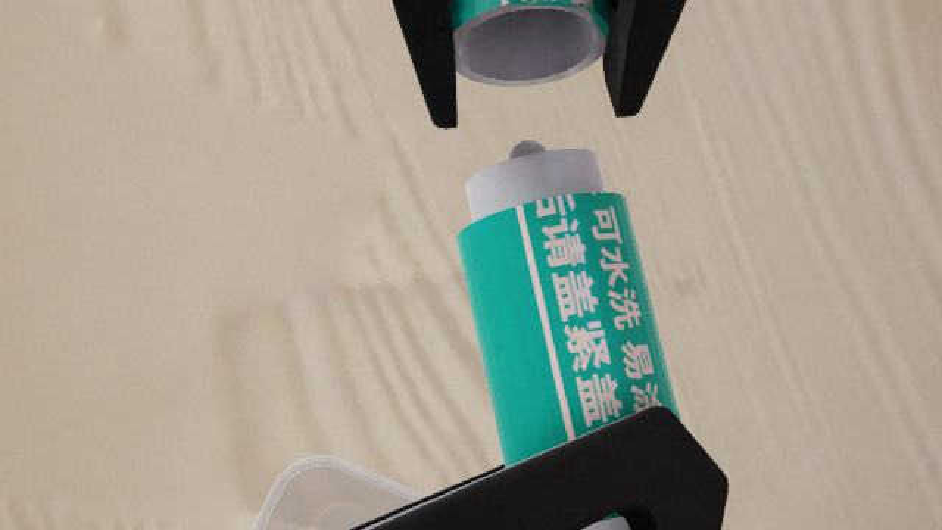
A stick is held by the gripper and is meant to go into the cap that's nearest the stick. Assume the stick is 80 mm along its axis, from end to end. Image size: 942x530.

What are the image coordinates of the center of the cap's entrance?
(528, 45)
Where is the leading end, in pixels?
(524, 141)
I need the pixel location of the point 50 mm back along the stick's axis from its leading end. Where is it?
(602, 480)
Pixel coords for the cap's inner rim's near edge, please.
(524, 8)
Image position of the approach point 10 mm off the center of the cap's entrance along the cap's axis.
(534, 104)
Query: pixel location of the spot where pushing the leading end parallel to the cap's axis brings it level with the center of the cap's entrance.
(513, 41)
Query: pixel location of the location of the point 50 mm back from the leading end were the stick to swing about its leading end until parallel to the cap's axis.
(561, 481)
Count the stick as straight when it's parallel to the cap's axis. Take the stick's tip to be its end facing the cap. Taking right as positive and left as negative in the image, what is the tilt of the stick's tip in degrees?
-6.4°
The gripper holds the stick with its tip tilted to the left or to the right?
The tip is tilted to the left.
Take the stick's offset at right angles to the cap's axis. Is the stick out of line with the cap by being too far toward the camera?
Yes
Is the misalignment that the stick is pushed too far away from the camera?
No
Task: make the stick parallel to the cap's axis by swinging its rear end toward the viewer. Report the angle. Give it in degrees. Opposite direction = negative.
9.5
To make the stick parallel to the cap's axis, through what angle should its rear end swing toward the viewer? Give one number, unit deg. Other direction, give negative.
9.5
